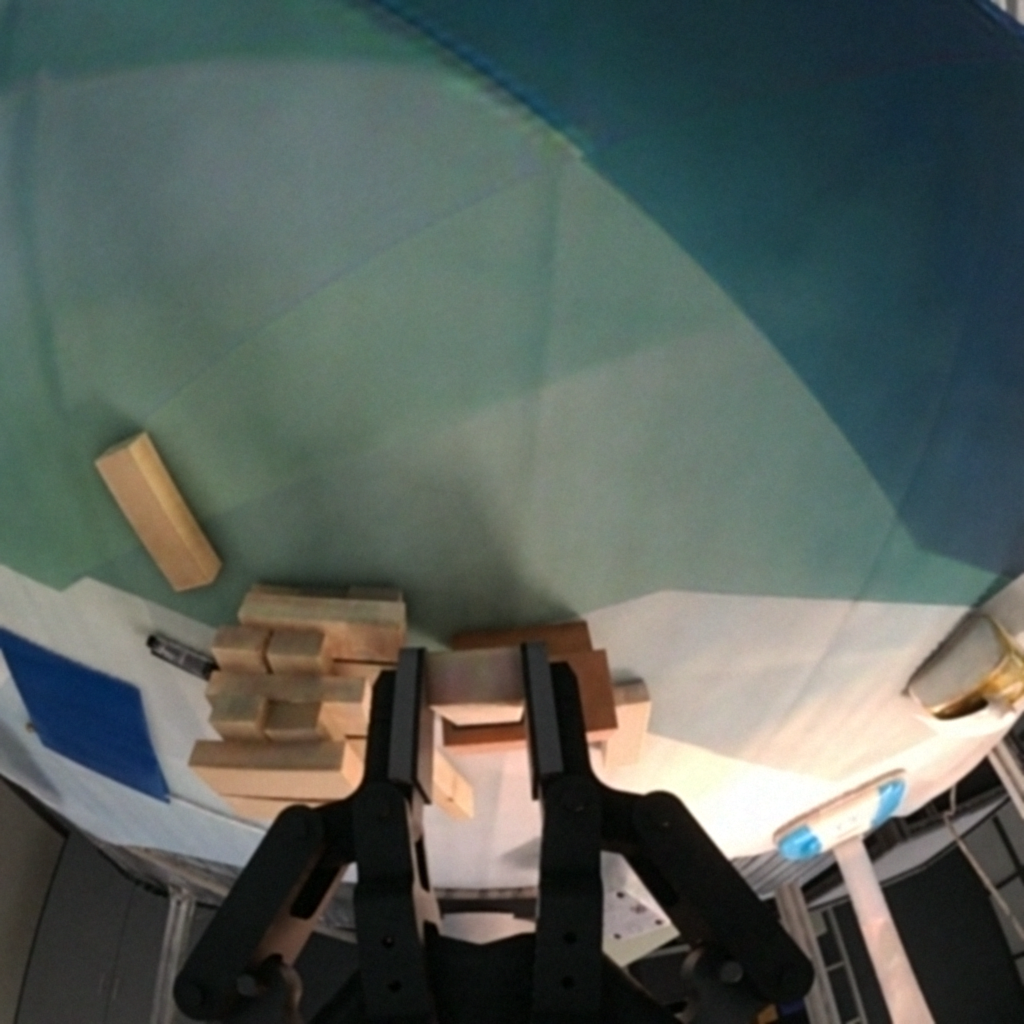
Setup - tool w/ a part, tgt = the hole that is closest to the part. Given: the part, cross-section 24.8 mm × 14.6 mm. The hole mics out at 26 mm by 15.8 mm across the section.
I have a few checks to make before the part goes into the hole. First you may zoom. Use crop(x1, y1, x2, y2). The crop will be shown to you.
crop(400, 590, 580, 770)
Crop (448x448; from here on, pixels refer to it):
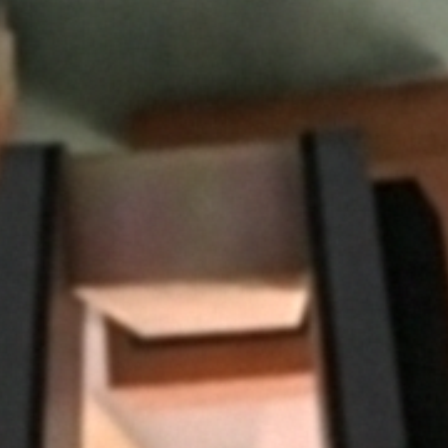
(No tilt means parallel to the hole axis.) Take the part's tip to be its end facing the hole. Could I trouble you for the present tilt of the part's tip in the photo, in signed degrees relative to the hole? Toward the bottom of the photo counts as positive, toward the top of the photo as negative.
-5°
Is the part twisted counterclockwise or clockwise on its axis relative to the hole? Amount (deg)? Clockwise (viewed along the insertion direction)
Clockwise, 1°
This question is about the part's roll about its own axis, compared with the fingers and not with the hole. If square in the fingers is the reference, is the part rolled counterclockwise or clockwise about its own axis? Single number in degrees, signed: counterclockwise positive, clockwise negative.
1
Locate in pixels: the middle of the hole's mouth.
x=222, y=287
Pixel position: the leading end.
x=216, y=285
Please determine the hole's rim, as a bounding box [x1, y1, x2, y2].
[137, 232, 308, 341]
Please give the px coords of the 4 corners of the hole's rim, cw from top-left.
x=137, y=246, x=299, y=232, x=308, y=327, x=143, y=341
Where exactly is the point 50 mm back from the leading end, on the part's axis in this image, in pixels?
x=198, y=245
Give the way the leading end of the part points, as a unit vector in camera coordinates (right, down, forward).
[0.00, 0.44, 0.90]
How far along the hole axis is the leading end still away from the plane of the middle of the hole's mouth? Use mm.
Hard to tell when looking along the axis: about 0 to 8 mm. A side view would settle it.
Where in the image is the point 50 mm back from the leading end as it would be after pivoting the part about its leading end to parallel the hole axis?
x=179, y=207
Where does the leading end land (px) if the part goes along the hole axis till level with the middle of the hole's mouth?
x=217, y=288
